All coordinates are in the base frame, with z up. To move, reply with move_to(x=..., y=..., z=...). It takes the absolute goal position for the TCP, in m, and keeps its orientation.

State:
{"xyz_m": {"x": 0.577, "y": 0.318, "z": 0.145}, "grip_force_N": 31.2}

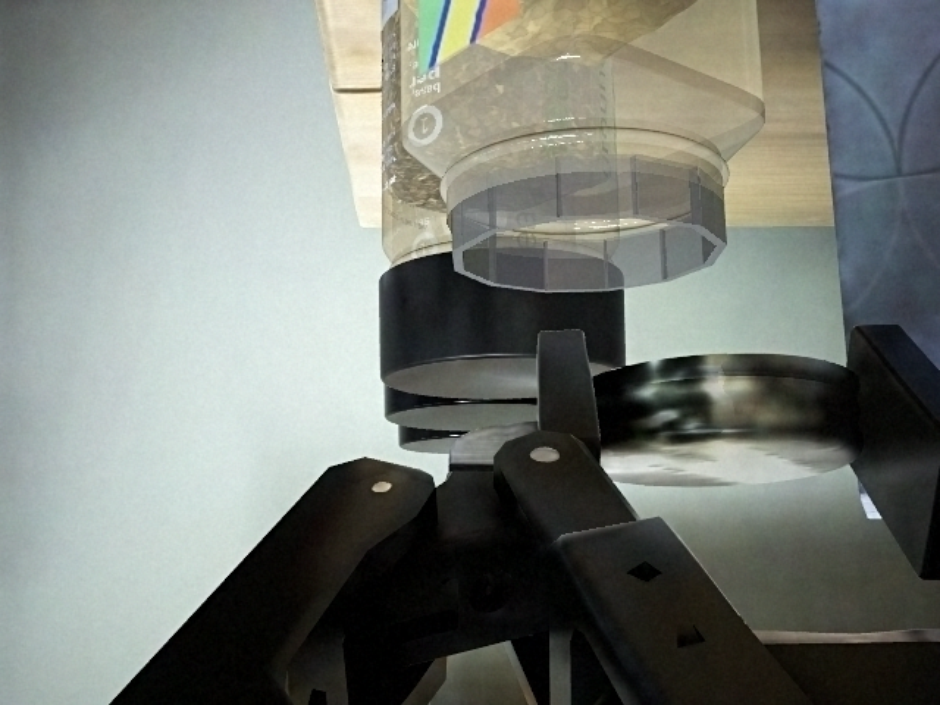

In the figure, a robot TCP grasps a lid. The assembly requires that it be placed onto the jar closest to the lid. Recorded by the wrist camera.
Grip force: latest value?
31.2 N

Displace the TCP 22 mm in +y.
move_to(x=0.577, y=0.340, z=0.145)
